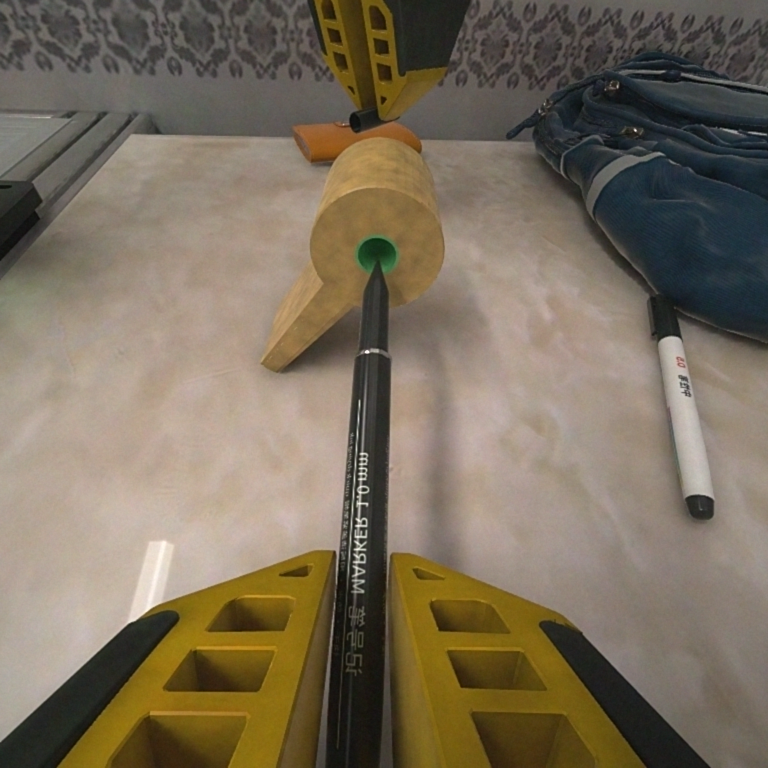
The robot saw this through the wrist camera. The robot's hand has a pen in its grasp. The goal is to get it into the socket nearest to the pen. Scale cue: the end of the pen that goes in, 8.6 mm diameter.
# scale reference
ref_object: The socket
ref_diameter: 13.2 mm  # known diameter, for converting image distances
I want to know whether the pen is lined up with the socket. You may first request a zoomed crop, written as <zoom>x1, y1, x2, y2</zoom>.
<zoom>300, 210, 460, 370</zoom>
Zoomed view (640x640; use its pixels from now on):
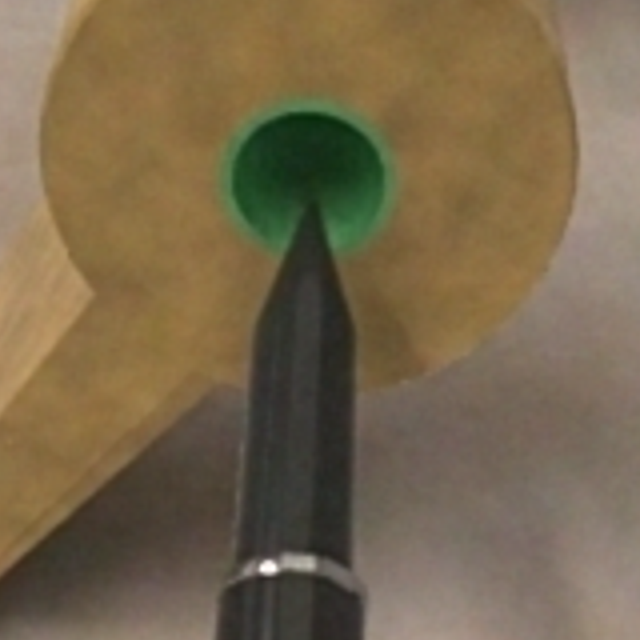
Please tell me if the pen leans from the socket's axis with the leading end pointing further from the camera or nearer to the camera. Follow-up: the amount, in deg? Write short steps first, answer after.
If it were straight, the pen would be seen about 31° from end-on
It's seen about 42° from end-on
Its rear end leans 42 - 31 = 11° further from the camera, so its leading end points nearer to the camera
Answer: nearer, 11°
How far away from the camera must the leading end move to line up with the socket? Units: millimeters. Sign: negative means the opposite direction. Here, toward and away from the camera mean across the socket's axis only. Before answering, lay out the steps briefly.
Leading end at (312, 196), socket at (308, 183)
Gap along the axis ≈ 4.6 mm
Pushed straight in, it lands at (313, 167)
Its miss has a component of 16.4 px nearer to the camera
Scale that way ≈ 10.68 px/mm
Offset = 16.4 / 10.68 = 1.5 mm
Answer: 1.5
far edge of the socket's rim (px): (304, 251)
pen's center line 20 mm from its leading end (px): (302, 379)
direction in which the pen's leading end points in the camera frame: [0.03, -0.86, 0.50]
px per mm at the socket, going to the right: 11.7
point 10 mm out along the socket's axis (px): (304, 248)
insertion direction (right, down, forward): [0.02, -0.74, 0.67]
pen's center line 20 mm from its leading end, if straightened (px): (304, 338)
